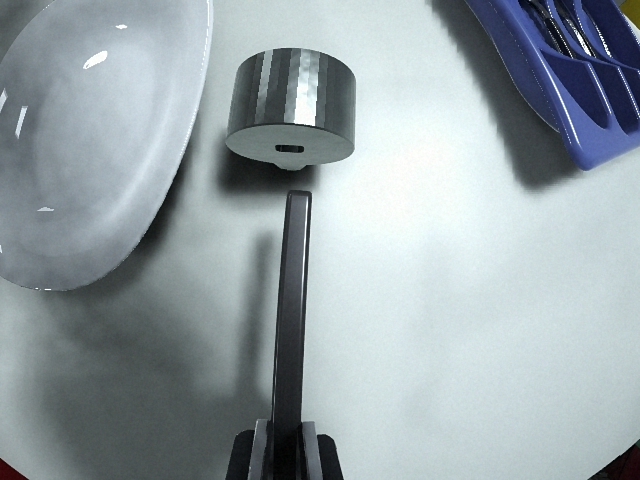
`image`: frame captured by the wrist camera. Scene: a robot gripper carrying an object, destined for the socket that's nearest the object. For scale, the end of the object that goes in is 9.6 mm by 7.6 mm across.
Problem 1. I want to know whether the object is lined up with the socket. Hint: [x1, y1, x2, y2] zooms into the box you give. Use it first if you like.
[210, 120, 400, 310]
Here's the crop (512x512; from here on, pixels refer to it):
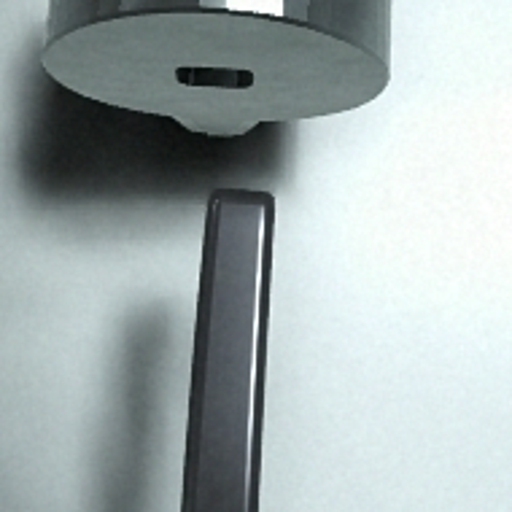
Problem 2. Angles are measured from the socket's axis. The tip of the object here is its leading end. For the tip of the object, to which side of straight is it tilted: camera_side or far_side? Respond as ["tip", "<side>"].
["tip", "far_side"]
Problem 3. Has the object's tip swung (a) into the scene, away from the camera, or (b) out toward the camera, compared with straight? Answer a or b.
a
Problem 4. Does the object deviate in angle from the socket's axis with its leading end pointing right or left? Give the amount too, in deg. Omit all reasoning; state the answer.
1° right
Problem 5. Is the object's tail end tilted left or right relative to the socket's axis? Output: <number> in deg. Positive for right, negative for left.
-1
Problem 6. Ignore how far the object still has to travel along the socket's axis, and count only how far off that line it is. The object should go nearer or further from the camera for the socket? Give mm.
Further, 8.1 mm.
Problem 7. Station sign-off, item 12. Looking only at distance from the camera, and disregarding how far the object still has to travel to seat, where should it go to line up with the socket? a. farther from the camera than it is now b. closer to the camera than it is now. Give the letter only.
a
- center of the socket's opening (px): (214, 77)
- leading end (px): (242, 190)
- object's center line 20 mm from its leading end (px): (230, 339)
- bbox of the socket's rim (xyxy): [175, 66, 254, 88]
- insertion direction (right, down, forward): [0.05, -1.00, 0.00]
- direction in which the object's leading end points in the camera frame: [0.06, -0.99, 0.11]
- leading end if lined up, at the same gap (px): (206, 197)
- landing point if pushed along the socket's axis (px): (250, 62)
